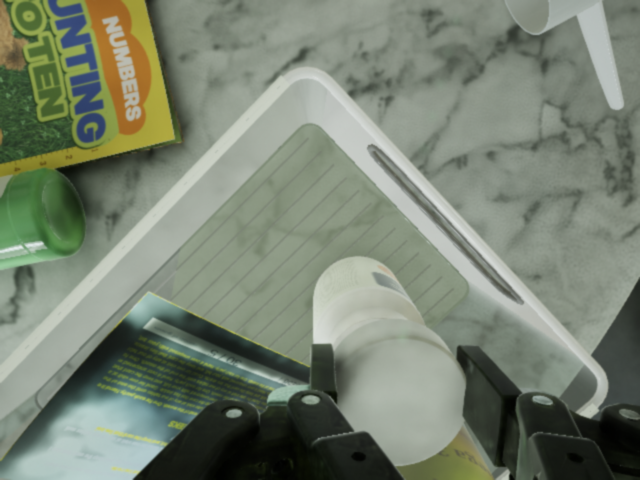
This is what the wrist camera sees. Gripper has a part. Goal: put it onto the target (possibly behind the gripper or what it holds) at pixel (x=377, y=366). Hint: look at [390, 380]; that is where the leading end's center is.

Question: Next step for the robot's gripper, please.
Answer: Shift the part 2.8 mm left and 3.6 mm away from the camera. Then push it straight on.
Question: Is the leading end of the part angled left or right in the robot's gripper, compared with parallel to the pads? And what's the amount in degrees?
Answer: 0 degrees
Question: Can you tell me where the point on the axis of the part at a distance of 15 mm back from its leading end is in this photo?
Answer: [398, 402]
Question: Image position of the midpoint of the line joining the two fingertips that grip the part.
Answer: [391, 368]
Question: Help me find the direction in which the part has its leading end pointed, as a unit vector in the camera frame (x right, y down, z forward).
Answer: [-0.03, -0.19, 0.98]
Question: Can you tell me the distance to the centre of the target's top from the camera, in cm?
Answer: 19.7 cm
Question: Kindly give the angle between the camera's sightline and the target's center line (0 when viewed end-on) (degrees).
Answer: 26 degrees
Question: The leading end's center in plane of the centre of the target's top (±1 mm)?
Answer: No
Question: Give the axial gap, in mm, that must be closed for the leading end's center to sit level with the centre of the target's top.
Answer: 20.7 mm
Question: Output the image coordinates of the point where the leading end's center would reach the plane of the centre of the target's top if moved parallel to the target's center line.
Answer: [381, 356]
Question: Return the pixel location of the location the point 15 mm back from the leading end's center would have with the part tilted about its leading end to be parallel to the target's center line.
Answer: [397, 402]
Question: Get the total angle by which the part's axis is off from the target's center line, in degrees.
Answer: 1 degree
